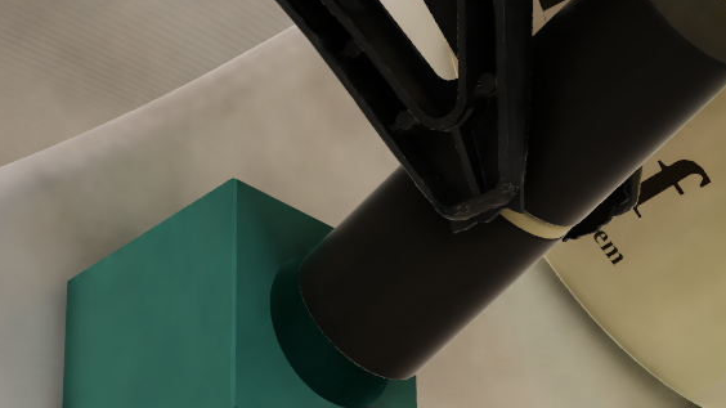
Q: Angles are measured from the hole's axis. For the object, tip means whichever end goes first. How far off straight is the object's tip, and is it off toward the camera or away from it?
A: 9°, toward the camera

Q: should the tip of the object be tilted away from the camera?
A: yes

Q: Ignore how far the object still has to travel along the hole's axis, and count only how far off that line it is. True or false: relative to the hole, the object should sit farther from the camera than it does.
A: False

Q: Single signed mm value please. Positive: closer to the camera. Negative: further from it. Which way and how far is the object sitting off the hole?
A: -1.7

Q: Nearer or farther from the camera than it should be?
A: farther

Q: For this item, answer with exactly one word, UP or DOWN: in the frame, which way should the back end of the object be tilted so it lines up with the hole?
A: DOWN
